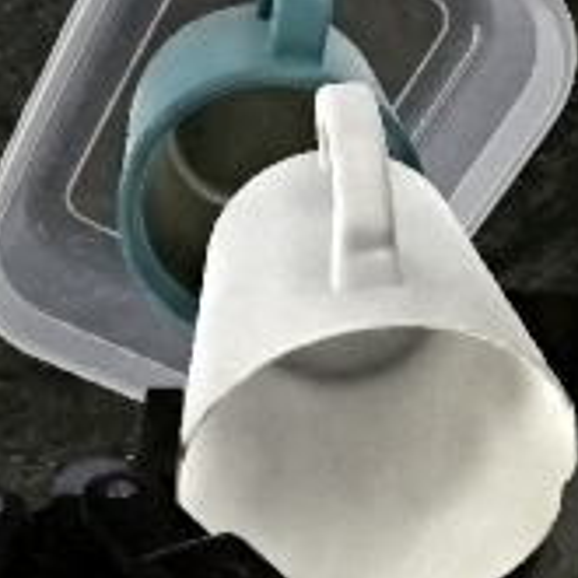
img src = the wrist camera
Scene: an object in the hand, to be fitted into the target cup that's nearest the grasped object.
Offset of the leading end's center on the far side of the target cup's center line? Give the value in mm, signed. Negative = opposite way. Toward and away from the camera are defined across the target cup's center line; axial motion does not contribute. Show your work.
Leading end at (334, 268), target cup at (274, 220)
Gap along the axis ≈ 10.3 mm
Pushed straight in, it lands at (329, 249)
Its miss has a component of 40.6 px further from the camera
Scale that way ≈ 3.41 px/mm
Offset = 40.6 / 3.41 = 11.9 mm
Final answer: 11.9
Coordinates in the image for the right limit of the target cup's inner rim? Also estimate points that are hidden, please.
(414, 188)
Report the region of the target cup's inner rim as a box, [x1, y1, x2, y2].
[129, 81, 415, 341]
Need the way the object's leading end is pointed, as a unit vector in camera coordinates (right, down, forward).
[0.00, -0.51, 0.86]
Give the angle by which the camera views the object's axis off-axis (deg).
29
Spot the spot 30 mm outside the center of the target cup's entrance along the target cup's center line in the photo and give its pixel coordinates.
(283, 277)
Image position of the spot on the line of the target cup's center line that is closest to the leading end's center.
(277, 238)
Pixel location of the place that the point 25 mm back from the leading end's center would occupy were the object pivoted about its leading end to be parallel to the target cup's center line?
(349, 320)
